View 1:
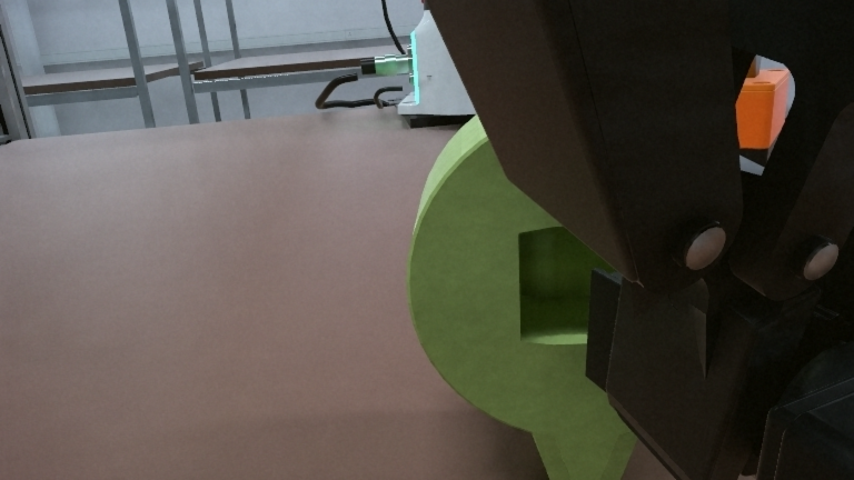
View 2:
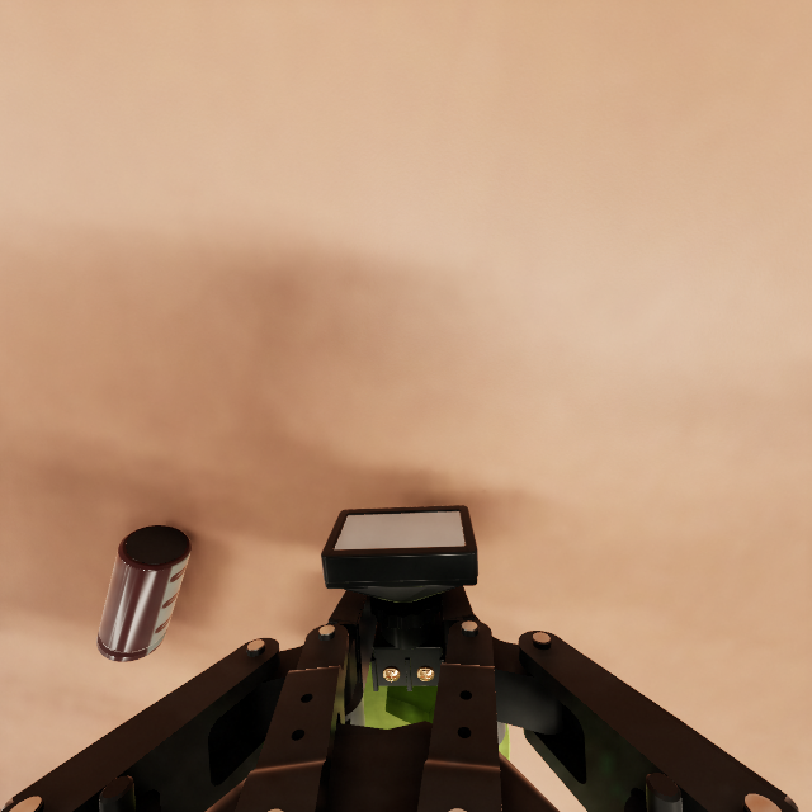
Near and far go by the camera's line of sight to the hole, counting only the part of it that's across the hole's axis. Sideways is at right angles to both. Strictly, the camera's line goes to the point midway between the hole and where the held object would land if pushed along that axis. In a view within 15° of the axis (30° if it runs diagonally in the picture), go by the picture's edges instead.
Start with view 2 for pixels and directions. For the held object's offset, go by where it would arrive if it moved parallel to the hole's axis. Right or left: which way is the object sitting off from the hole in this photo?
left

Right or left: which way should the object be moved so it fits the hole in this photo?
right

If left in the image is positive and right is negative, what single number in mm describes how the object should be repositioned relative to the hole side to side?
-8 mm

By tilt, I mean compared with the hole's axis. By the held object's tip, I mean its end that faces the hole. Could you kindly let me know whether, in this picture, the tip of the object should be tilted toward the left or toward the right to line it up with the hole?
The tip should be tilted toward the left.

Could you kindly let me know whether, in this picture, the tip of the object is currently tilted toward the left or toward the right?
The tip is tilted toward the right.
